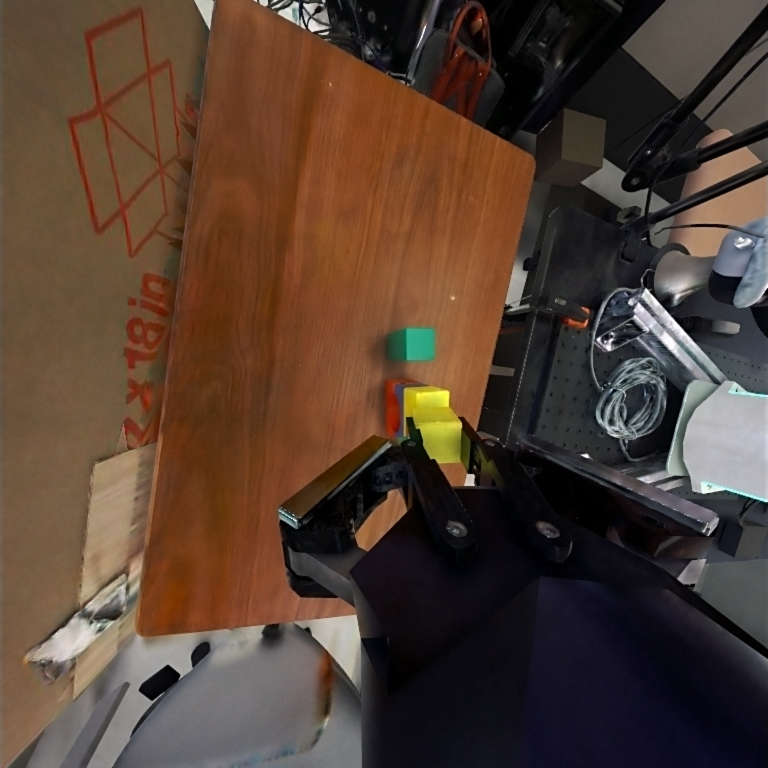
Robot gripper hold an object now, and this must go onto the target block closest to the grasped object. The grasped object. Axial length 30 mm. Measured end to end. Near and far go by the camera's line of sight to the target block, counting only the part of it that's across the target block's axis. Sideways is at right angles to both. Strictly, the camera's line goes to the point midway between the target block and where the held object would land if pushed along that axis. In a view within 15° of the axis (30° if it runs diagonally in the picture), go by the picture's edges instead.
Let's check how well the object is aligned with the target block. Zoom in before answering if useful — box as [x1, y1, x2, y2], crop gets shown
[350, 340, 520, 510]
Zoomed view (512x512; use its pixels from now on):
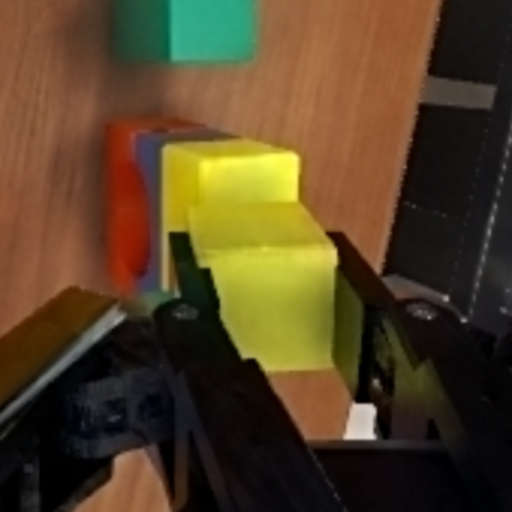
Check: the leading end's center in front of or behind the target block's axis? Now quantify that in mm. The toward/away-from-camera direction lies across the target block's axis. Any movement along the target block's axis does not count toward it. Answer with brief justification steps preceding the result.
Leading end at (243, 255), target block at (249, 268)
Gap along the axis ≈ 7.6 mm
Pushed straight on, it lands at (230, 247)
Its miss has a component of 27.4 px toward the viewer
Scale that way ≈ 3.39 px/mm
Offset = 27.4 / 3.39 = 8.1 mm
So: 8.1 mm in front
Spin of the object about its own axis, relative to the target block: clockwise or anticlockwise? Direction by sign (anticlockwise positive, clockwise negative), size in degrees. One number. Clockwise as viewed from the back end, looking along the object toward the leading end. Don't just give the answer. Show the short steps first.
Across its leading end, its midline runs from (185, 259) to (302, 252)
Matched to the target block, that would run from (185, 255) to (301, 256)
So it's rolled about 4° anticlockwise
So: 4
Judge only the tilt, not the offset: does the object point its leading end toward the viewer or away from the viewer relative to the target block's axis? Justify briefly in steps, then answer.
Leading end at (243, 255)
20 mm back along its center line: (260, 291)
If it were straight, that would be at (284, 281)
The difference has a component of 12.5 px toward the viewer
At about 3.92 px/mm, that's 12.5 / 3.92 = 3.2 mm
Its back end leans asin(3.2 / 20) = 9° that way, so its leading end points away from the viewer
So: Away
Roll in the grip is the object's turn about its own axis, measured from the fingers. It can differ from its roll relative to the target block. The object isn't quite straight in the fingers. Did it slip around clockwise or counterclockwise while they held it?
It slipped around counterclockwise, 3 degrees.
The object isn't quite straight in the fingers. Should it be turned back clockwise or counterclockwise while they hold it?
It should be turned back clockwise, 3 degrees.
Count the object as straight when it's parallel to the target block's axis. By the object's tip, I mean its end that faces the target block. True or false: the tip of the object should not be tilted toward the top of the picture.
True
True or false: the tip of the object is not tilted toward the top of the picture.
False
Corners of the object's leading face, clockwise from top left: (183, 204), (302, 198), (302, 305), (187, 311)
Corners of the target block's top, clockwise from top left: (199, 158), (301, 152), (296, 369), (198, 383)
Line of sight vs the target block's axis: 32°
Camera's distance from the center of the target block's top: 19.1 cm
